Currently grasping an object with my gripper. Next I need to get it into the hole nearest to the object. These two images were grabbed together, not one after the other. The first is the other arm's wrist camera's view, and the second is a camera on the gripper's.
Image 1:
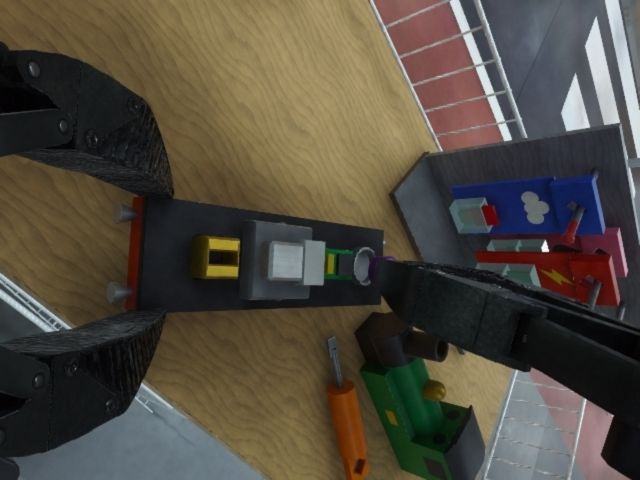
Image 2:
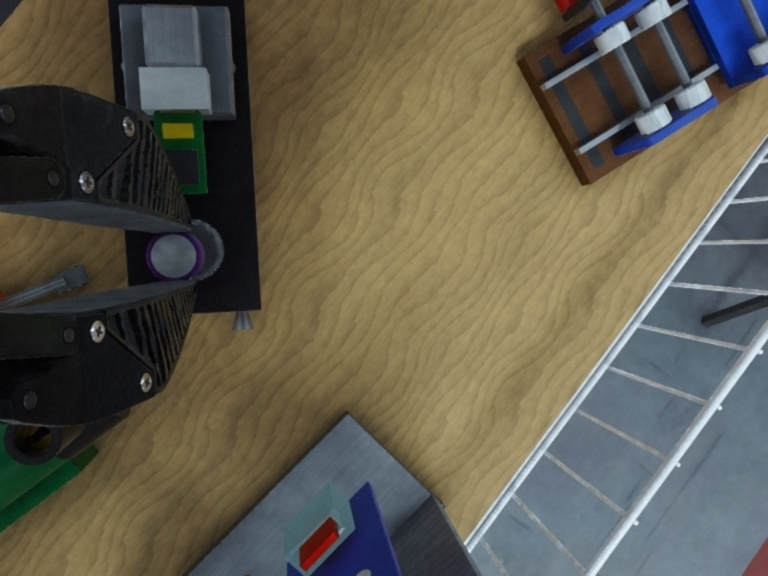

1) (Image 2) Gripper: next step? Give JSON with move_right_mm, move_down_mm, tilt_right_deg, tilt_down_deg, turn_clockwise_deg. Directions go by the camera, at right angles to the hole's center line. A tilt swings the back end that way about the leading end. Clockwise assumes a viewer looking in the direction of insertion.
{"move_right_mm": 2.7, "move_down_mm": -2.0, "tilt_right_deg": 0, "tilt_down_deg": 1, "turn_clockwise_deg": 0}
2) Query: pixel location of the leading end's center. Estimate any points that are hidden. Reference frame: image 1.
(377, 271)
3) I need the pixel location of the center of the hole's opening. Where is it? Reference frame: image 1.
(366, 266)
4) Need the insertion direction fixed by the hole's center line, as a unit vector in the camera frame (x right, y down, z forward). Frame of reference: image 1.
[-0.71, 0.01, 0.70]
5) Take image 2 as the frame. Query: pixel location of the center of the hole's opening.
(190, 250)
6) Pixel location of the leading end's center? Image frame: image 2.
(179, 256)
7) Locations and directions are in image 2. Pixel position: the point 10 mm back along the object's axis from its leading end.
(173, 256)
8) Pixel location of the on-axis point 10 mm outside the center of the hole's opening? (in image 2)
(185, 250)
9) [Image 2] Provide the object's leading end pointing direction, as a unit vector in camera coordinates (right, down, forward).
[-0.16, -0.05, 0.99]
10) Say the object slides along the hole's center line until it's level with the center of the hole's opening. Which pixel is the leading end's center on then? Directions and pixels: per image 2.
(182, 255)
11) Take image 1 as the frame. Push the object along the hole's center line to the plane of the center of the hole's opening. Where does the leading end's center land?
(368, 271)
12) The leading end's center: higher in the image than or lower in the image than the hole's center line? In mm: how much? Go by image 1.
2.8 mm lower
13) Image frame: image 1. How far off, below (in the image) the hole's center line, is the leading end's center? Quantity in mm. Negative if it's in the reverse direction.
2.8
